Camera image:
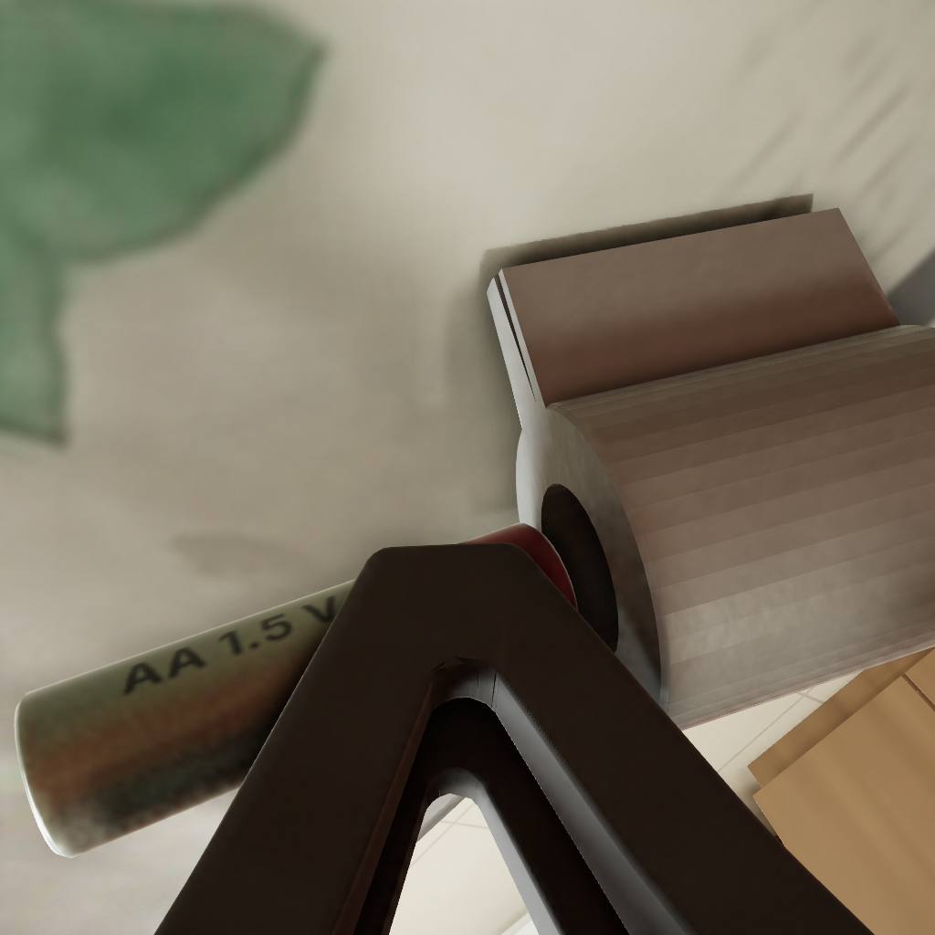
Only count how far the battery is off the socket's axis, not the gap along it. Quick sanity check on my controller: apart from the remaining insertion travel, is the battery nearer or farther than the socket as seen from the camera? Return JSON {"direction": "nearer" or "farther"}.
{"direction": "farther"}

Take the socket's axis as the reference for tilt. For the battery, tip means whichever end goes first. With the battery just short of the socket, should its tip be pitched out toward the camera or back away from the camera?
Out toward the camera

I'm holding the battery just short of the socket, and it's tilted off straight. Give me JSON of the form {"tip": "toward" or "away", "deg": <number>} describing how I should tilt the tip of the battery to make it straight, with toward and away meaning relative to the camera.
{"tip": "toward", "deg": 6}

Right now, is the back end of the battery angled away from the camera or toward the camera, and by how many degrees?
Toward the camera, 6 degrees

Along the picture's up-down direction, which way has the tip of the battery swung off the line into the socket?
Upward

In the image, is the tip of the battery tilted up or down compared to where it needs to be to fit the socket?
up
